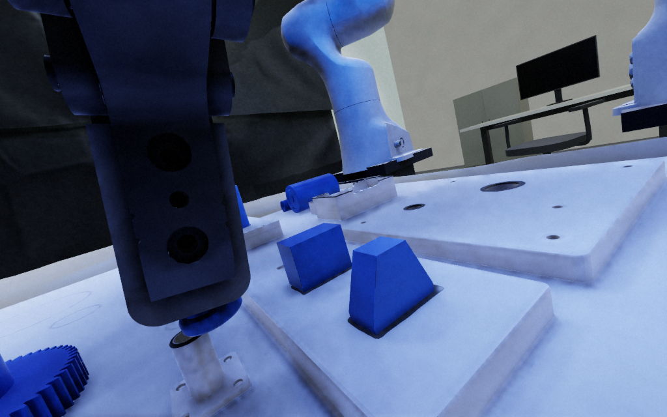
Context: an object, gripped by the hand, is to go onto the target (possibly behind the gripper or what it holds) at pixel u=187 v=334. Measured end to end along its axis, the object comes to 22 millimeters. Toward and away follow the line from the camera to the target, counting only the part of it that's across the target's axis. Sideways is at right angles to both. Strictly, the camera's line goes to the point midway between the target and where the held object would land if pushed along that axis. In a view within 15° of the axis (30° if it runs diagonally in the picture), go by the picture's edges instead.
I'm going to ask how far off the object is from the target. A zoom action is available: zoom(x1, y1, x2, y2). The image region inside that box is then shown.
zoom(140, 260, 280, 400)
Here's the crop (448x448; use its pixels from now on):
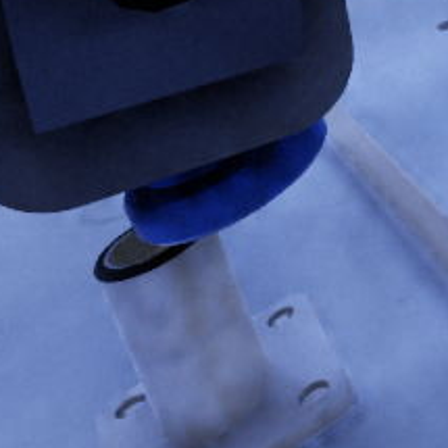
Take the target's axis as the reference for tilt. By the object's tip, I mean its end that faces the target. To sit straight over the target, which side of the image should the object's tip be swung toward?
Left
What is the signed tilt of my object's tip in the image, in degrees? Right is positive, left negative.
4.5°
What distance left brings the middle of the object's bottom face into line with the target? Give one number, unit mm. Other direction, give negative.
6.7
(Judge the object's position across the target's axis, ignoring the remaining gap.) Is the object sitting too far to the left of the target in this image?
No
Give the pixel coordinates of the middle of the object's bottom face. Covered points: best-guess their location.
x=238, y=179
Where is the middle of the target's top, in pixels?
x=152, y=236
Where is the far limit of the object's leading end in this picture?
x=222, y=151
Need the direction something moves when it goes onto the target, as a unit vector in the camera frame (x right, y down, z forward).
[0.26, 0.95, 0.17]
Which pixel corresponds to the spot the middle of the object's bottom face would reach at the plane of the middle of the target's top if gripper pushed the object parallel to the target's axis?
x=247, y=202
